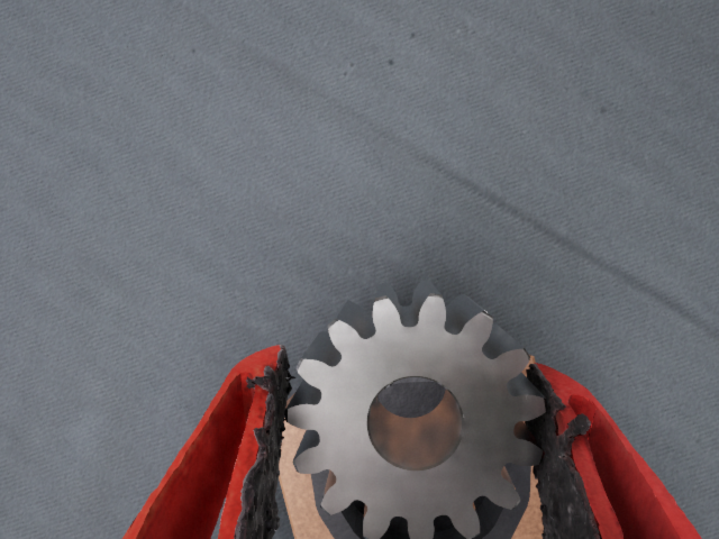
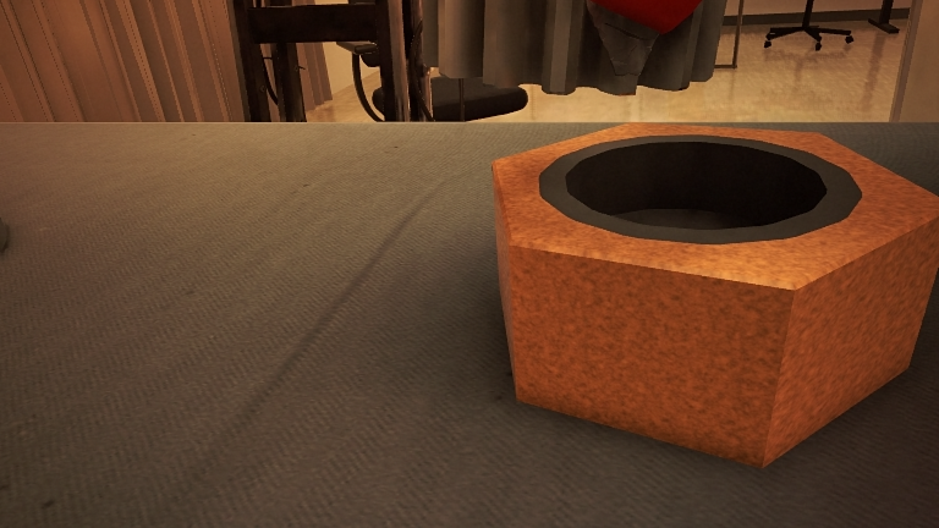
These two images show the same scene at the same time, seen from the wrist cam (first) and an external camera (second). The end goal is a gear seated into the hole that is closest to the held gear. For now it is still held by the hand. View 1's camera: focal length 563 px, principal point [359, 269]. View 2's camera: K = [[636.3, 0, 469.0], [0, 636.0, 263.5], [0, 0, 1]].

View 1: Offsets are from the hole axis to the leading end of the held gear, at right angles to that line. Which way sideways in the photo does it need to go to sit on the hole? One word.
right
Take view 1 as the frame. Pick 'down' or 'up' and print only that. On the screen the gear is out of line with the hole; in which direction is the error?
up
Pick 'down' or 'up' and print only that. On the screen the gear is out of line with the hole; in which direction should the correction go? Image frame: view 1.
down
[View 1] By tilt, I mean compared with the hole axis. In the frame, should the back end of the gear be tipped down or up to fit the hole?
up
